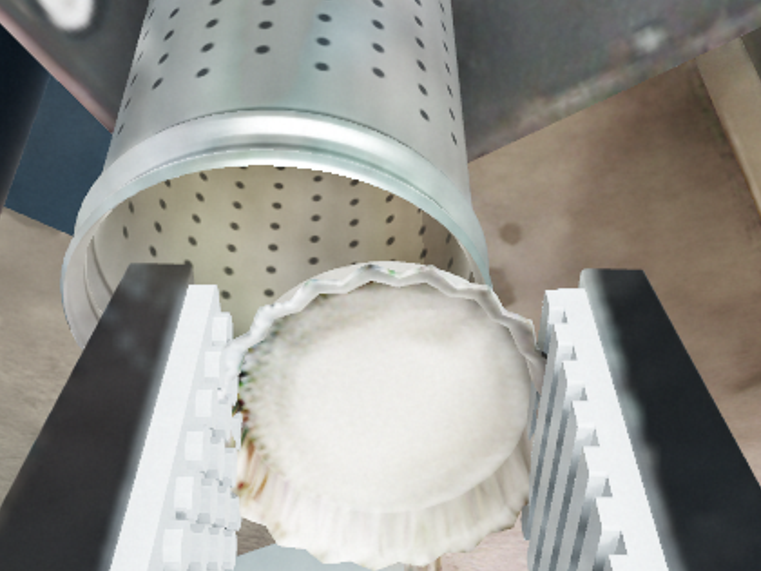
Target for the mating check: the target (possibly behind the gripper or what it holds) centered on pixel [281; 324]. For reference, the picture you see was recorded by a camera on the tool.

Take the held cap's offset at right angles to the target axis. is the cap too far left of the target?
no
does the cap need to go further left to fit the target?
yes
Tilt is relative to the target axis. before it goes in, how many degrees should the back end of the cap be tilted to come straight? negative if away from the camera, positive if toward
-20°
